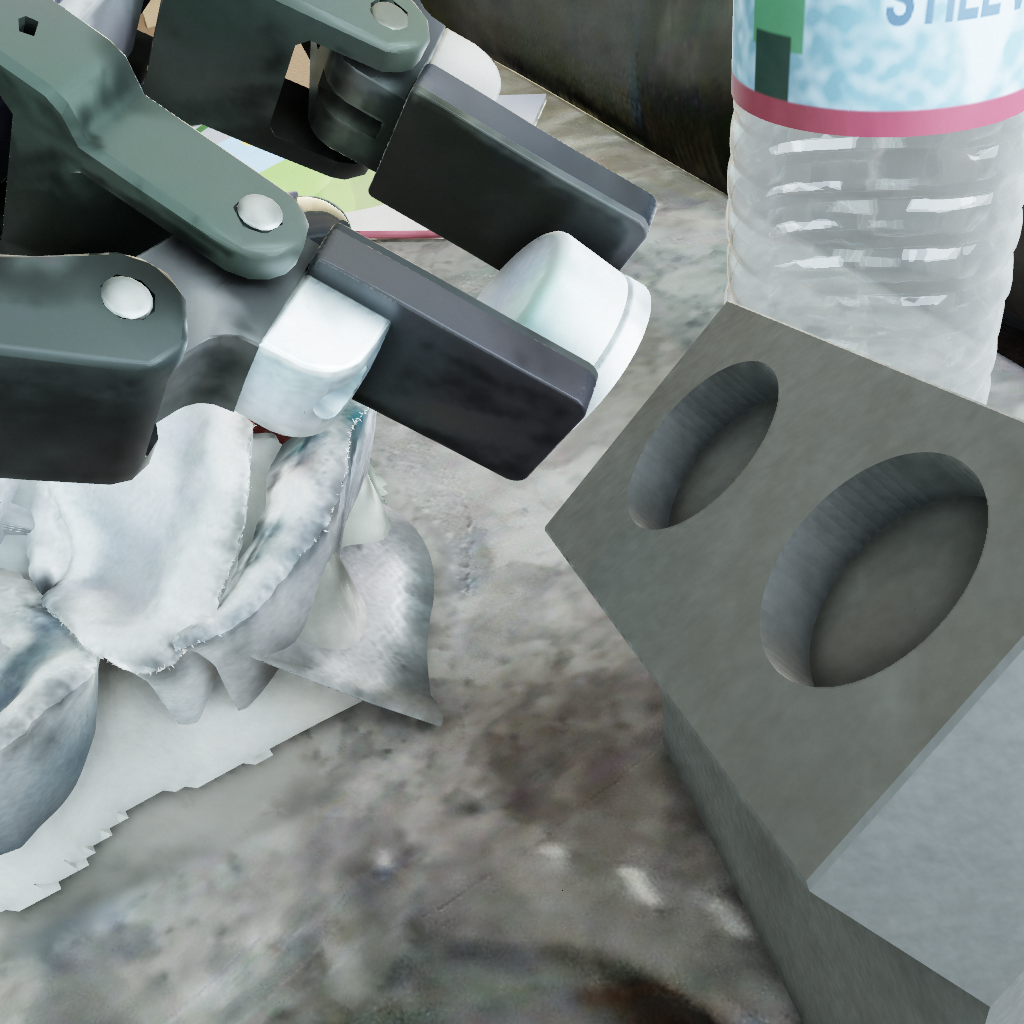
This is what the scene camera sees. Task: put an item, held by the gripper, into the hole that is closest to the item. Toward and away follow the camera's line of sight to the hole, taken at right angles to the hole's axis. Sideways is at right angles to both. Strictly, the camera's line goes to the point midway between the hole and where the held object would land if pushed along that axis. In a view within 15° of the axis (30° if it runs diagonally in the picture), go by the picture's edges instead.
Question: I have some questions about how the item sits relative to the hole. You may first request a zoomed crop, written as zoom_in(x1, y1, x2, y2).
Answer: zoom_in(490, 280, 990, 780)
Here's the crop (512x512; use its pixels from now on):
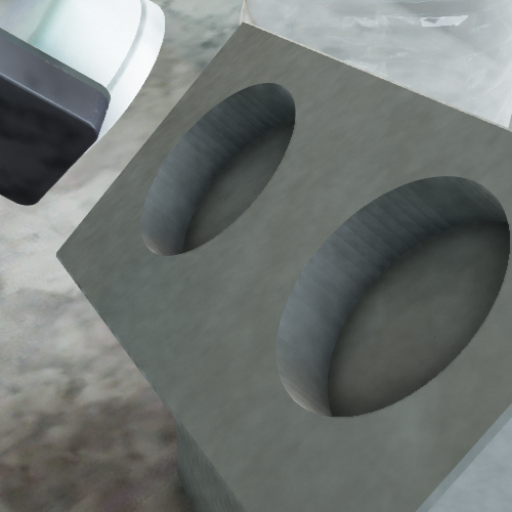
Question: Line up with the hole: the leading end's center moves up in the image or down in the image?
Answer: Up
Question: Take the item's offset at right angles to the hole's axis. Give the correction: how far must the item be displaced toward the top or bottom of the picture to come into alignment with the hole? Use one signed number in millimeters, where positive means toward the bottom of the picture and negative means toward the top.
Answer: -2.4 mm
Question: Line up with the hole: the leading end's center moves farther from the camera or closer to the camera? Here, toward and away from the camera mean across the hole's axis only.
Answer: Closer
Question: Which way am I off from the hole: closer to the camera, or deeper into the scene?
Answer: Deeper into the scene.
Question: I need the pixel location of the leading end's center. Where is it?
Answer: [91, 90]
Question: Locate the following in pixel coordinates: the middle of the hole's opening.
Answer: [214, 167]
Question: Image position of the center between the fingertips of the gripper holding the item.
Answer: [106, 65]
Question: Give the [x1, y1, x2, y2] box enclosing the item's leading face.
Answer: [22, 4, 165, 177]
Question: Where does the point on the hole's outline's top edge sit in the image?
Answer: [282, 85]
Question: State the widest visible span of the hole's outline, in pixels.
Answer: 211 px
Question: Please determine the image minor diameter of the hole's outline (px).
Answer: 95 px
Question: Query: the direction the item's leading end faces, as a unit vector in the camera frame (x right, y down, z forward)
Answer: [0.76, 0.53, 0.38]
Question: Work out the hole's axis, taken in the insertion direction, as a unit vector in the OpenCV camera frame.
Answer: [0.75, 0.54, 0.38]
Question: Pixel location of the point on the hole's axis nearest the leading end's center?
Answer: [106, 79]
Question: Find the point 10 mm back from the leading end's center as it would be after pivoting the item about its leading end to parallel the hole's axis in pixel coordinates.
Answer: [37, 46]
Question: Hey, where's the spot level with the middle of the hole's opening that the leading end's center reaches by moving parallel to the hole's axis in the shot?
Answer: [198, 176]
